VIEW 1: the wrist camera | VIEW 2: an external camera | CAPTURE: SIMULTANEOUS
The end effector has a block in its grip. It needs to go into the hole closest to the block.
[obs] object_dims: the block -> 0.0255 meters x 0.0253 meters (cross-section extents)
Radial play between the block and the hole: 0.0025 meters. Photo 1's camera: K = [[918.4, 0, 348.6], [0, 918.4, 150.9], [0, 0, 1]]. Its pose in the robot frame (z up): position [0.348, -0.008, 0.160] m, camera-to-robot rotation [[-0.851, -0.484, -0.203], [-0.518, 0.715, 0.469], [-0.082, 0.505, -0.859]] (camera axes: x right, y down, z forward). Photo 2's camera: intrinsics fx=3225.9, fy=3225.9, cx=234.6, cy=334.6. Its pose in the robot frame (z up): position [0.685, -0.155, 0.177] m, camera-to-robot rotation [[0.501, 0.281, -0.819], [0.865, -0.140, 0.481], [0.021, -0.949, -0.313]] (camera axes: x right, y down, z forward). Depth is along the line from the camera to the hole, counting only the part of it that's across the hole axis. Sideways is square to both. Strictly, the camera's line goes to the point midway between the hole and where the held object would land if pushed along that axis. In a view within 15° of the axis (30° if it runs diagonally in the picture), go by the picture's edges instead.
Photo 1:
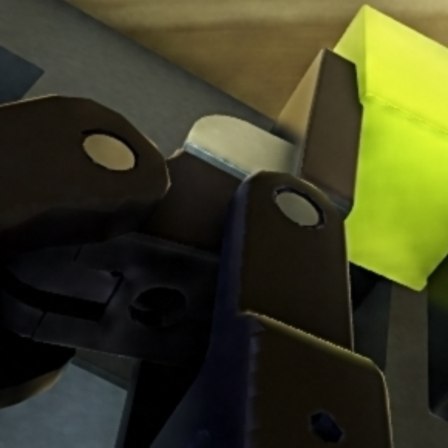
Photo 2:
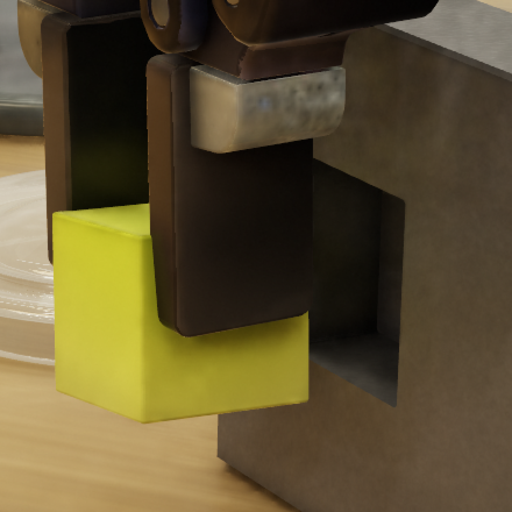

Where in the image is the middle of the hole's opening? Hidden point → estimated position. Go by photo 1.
[312, 276]
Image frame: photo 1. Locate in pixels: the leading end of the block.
[347, 207]
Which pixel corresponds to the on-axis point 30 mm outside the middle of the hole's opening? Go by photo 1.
[412, 145]
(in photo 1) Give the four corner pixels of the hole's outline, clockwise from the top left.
[249, 183], [393, 262], [384, 382], [211, 292]
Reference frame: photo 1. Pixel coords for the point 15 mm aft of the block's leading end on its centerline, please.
[398, 139]
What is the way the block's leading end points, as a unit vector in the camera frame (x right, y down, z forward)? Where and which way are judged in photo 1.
[-0.51, 0.70, 0.51]
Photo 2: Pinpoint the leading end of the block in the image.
[262, 297]
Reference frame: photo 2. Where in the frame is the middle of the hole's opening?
[343, 276]
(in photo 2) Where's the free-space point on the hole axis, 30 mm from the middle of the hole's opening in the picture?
[159, 304]
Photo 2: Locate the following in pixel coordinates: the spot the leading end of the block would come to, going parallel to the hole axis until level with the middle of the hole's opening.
[351, 283]
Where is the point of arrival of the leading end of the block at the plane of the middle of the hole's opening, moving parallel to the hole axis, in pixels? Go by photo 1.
[301, 268]
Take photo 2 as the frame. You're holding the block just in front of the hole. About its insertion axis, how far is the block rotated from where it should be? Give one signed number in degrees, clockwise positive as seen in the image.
-7°
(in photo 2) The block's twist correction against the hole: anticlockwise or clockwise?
The twist correction is clockwise.
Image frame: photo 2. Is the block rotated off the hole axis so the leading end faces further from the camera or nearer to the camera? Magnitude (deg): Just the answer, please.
1 degree further
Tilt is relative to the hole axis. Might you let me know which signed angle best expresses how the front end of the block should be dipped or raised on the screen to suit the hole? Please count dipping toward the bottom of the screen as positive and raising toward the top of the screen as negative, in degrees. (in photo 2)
-2°
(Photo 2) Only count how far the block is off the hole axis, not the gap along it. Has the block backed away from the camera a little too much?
No
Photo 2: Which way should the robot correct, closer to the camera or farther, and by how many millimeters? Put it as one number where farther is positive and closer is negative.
+2 mm
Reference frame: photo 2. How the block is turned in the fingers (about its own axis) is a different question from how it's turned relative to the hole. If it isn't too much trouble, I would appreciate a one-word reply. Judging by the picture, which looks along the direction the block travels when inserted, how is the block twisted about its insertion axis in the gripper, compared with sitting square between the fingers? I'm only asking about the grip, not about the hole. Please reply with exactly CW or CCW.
CCW
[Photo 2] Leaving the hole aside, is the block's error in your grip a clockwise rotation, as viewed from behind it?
No
